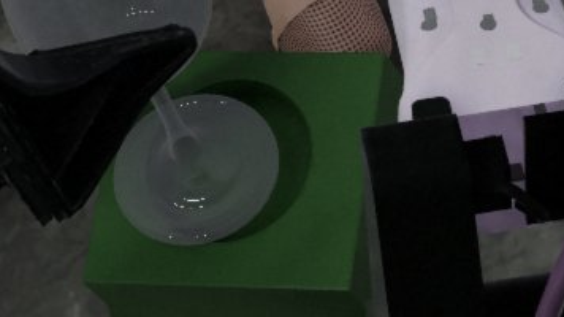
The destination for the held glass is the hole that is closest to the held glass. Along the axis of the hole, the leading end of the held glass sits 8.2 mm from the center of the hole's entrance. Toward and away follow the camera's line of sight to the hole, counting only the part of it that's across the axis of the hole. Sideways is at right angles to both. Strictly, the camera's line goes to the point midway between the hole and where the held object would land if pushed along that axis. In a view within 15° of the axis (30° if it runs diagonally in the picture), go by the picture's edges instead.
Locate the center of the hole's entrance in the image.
(228, 160)

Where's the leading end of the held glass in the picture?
(197, 171)

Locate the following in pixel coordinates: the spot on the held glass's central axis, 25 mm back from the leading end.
(182, 142)

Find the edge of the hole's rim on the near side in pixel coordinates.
(280, 217)

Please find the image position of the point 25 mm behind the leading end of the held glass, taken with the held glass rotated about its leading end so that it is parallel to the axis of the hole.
(176, 148)

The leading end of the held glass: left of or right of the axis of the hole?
left

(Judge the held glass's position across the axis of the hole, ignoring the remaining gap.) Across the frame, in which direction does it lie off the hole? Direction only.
left

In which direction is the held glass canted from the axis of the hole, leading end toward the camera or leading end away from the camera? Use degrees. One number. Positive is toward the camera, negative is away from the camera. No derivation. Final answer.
1

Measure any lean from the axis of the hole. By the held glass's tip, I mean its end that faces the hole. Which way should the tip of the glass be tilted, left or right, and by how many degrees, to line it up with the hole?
Right, 9 degrees

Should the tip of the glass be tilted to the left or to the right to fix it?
The tip should be tilted to the right.
